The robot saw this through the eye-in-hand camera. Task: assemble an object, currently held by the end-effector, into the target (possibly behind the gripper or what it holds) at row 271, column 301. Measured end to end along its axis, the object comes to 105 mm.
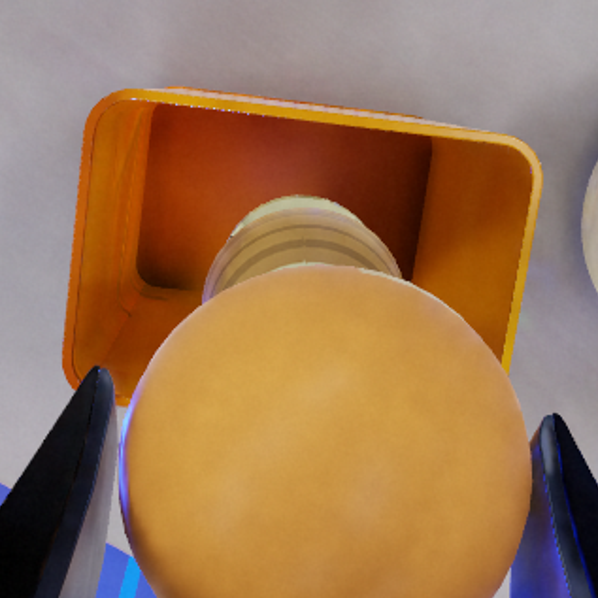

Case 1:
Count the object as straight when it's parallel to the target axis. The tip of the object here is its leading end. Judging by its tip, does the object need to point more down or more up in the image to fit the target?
down

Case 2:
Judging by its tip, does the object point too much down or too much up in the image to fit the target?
up
